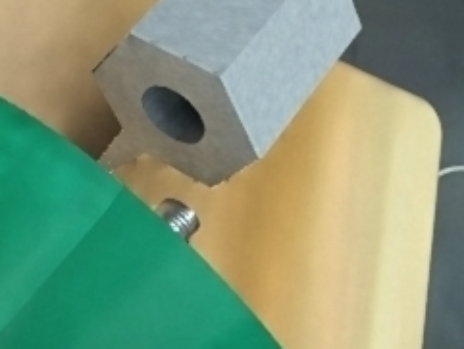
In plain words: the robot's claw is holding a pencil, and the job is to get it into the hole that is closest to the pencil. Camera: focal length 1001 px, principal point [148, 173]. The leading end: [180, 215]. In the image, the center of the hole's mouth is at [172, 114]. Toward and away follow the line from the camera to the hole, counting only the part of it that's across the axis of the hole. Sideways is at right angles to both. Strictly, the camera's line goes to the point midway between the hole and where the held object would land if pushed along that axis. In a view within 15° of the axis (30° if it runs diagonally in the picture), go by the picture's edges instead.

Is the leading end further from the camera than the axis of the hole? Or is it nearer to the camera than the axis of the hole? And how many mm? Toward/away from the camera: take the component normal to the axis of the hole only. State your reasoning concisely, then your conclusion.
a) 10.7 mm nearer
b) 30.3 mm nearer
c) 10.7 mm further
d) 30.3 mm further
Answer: Leading end at [180, 215], hole at [172, 114]
Gap along the axis ≈ 7.7 mm
Pushed straight in, it lands at [204, 184]
Its miss has a component of 33.8 px further from the camera
Scale that way ≈ 3.16 px/mm
Offset = 33.8 / 3.16 = 10.7 mm
=> c
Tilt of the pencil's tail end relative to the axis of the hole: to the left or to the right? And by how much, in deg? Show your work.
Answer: Leading end at [180, 215]
10 mm back along its center line: [147, 256]
If it were straight, that would be at [147, 257]
The difference has a component of 0.5 px to the left
At about 6.1 px/mm, that's 0.5 / 6.1 = 0.1 mm
Its tail end leans asin(0.1 / 10) = 1° that way, so its leading end points to the right
=> 1° left
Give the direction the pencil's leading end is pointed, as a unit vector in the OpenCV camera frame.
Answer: [0.56, -0.65, 0.51]
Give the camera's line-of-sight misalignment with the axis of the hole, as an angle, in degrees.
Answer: 57
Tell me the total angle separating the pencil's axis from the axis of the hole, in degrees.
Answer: 1
